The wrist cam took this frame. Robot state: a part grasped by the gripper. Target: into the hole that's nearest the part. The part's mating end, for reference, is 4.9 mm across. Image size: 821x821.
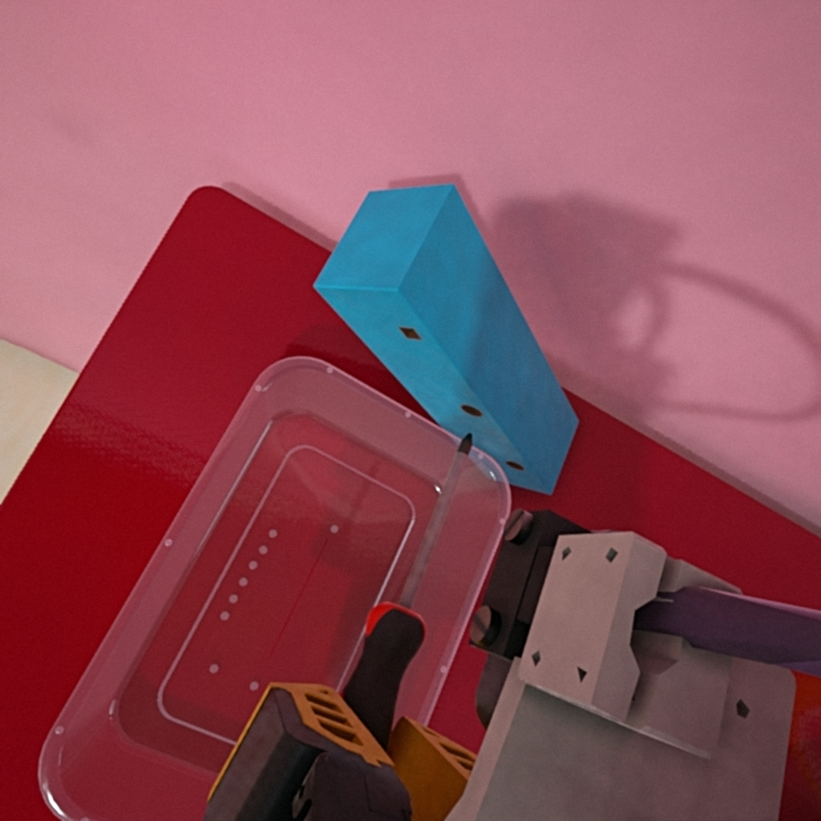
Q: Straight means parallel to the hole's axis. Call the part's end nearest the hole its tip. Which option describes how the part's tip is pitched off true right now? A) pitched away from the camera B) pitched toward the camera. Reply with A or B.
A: A
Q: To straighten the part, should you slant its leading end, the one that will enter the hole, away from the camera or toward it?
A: toward
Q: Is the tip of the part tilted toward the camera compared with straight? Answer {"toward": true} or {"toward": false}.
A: {"toward": false}
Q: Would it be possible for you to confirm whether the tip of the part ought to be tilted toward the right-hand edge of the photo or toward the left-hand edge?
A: It ought to be tilted toward the right-hand edge.
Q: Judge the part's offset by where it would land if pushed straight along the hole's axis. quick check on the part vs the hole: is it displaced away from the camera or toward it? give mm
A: away from the camera, 7.7 mm
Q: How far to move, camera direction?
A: 7.7 mm toward the camera.
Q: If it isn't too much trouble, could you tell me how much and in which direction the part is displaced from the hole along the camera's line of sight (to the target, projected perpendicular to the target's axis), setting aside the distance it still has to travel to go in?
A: 7.7 mm away from the camera
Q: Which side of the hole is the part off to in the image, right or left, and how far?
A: Right, 3.1 mm
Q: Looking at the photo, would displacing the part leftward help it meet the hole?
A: Yes
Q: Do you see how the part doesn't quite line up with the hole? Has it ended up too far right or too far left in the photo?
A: It's ended up too far right.
